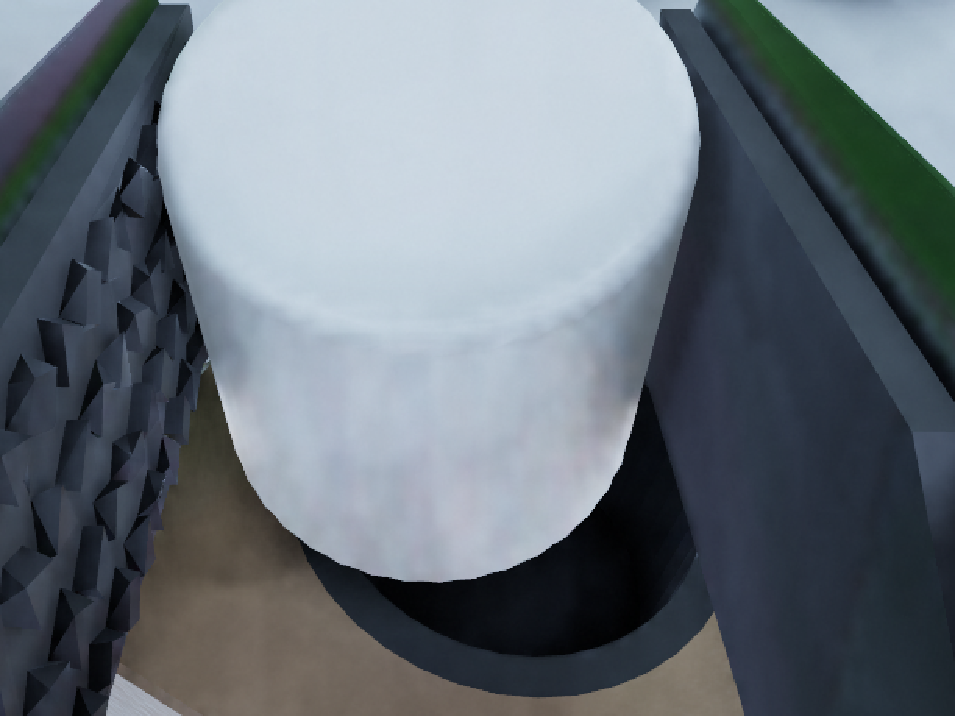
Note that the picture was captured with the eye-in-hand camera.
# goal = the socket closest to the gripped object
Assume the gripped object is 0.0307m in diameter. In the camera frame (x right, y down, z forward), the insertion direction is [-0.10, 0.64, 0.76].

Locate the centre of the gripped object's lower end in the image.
(429, 394)

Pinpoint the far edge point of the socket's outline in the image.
(550, 330)

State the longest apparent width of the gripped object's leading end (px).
400 px

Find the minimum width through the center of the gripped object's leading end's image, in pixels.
354 px

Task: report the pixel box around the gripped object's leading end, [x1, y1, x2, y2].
[230, 232, 630, 586]

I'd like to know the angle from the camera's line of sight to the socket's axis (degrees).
33.3°

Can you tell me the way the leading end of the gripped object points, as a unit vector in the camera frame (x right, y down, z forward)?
[0.04, 0.55, 0.84]

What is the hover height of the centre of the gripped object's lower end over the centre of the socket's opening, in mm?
11.1 mm

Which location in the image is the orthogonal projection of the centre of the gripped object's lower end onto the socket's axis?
(540, 398)

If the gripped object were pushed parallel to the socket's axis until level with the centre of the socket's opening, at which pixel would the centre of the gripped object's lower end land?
(412, 469)

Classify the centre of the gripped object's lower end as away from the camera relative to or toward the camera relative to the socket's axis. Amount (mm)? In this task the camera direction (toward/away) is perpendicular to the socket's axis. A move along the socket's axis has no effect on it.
Toward, 2.6 mm

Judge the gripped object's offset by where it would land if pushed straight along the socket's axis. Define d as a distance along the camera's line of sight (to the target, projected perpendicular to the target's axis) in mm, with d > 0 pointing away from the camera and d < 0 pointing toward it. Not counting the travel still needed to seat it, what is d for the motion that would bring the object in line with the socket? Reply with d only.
2.6

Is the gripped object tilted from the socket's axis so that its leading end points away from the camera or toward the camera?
Away

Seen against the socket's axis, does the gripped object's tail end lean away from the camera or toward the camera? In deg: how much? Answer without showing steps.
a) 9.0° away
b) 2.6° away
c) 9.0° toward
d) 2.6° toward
c

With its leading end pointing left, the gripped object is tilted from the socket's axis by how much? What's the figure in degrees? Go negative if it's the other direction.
-5.7
